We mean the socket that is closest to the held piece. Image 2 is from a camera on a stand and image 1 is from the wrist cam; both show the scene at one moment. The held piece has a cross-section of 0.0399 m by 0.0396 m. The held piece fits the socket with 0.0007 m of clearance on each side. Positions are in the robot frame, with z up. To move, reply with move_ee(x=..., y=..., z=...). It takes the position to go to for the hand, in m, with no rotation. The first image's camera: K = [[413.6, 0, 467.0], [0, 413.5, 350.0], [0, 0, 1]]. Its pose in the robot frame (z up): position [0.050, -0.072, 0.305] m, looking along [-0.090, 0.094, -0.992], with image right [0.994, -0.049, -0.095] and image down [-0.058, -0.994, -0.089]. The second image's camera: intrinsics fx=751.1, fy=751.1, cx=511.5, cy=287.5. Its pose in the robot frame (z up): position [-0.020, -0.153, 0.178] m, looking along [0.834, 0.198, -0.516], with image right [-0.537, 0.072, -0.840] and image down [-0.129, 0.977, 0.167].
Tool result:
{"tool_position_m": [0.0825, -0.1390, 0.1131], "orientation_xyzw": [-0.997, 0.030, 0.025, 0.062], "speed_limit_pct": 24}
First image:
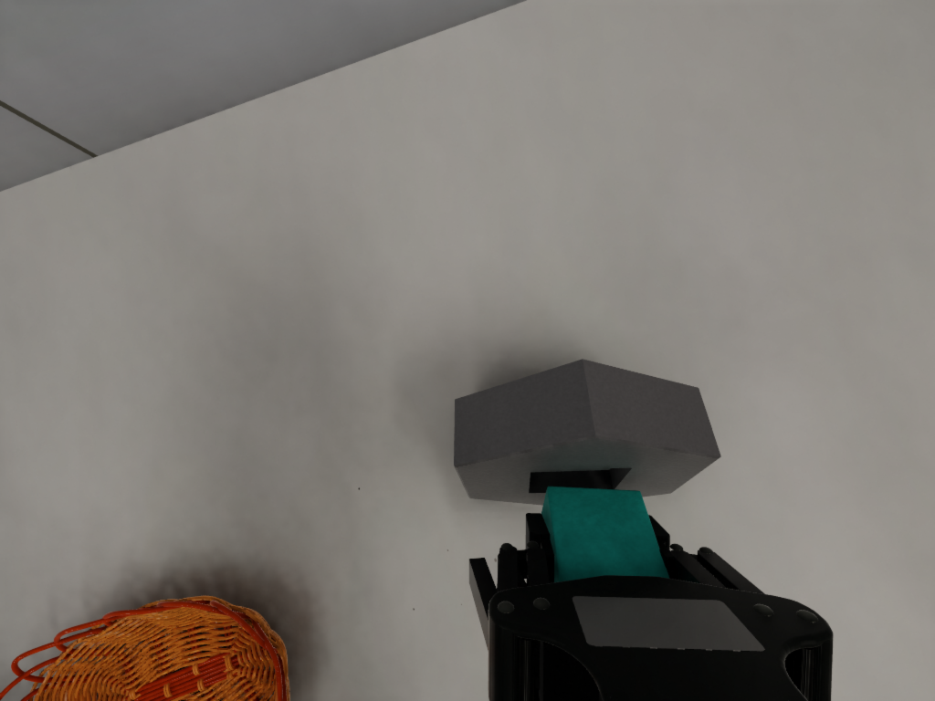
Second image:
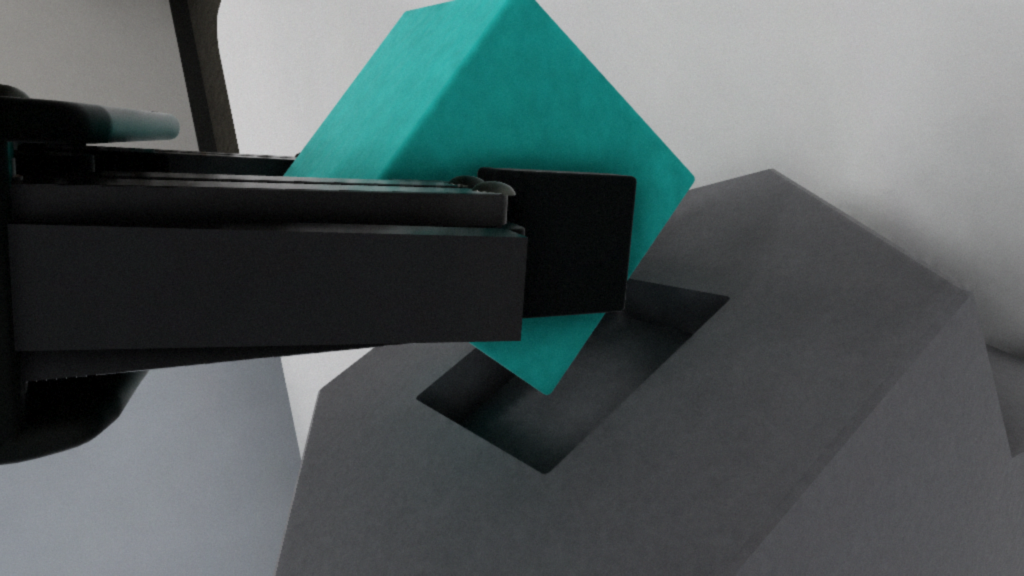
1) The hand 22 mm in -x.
move_ee(x=0.0605, y=-0.1390, z=0.1131)
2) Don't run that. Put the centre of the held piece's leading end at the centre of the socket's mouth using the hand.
move_ee(x=0.0788, y=-0.1241, z=0.1156)
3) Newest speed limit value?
24%
